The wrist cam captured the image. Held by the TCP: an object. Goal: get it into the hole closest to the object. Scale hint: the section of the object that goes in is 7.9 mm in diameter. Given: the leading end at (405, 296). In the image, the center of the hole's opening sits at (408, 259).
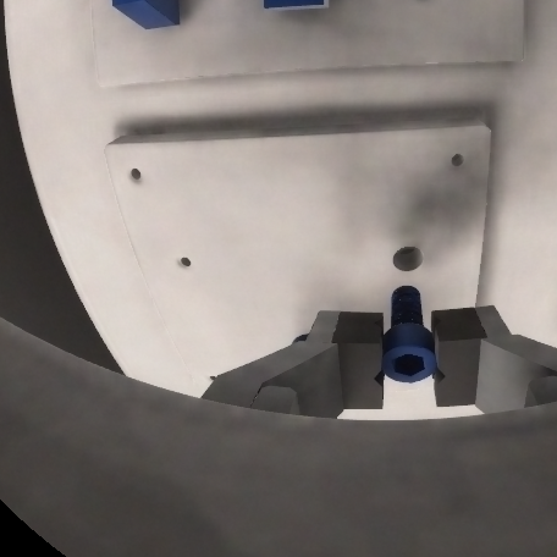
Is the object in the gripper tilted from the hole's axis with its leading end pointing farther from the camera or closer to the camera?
farther

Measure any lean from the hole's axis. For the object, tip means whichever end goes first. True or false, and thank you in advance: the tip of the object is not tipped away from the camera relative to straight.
False

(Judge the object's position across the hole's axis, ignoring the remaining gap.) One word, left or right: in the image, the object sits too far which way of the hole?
left

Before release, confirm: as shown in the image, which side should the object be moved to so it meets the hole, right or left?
Right
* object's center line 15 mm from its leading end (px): (407, 329)

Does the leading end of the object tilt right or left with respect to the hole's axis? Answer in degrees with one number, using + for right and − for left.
5
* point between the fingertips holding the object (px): (407, 333)
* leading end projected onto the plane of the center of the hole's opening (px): (401, 274)

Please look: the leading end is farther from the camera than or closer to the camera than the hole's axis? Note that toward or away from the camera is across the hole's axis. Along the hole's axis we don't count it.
farther
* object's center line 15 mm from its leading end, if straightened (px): (414, 334)
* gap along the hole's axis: 9.9 mm
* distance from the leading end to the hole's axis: 5.9 mm
